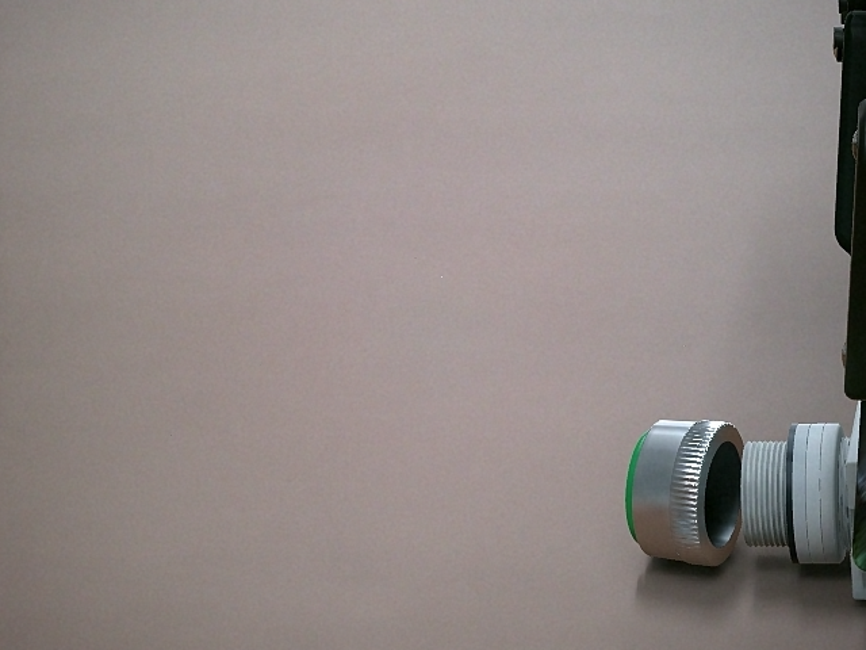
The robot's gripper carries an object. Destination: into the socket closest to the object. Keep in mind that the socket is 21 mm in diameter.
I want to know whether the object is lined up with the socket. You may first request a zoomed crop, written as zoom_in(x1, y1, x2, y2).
zoom_in(646, 390, 866, 610)
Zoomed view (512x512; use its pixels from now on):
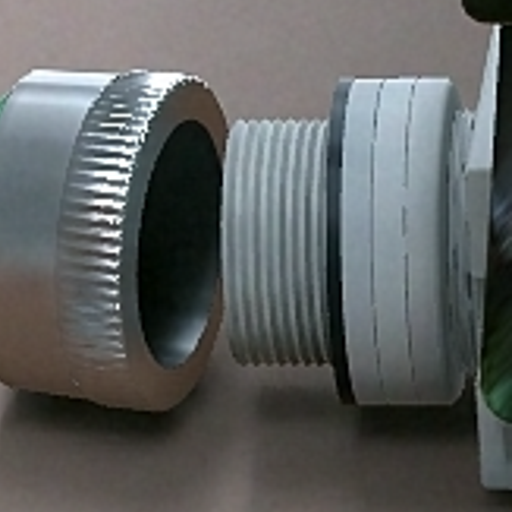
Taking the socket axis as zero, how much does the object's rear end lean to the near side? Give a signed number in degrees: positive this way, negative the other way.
-12
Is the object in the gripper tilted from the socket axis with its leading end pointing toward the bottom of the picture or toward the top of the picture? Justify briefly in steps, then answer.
Leading end at (236, 242)
20 mm back along its center line: (471, 241)
If it were straight, that would be at (460, 266)
The difference has a component of 25.9 px toward the top of the picture
At about 11.93 px/mm, that's 25.9 / 11.93 = 2.2 mm
Its rear end leans asin(2.2 / 20) = 6° that way, so its leading end points toward the bottom of the picture
Final answer: Down
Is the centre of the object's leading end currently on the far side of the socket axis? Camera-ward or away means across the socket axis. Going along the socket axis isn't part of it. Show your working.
Leading end at (236, 242), socket at (180, 244)
Gap along the axis ≈ 4.4 mm
Pushed straight in, it lands at (188, 237)
Its miss has a component of 6.6 px to the far side
Scale that way ≈ 3.96 px/mm
Offset = 6.6 / 3.96 = 1.7 mm
Final answer: Yes
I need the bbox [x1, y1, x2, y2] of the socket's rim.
[136, 118, 223, 368]
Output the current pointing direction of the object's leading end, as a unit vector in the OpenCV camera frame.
[-0.98, 0.02, 0.22]
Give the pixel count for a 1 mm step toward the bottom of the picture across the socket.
11.8
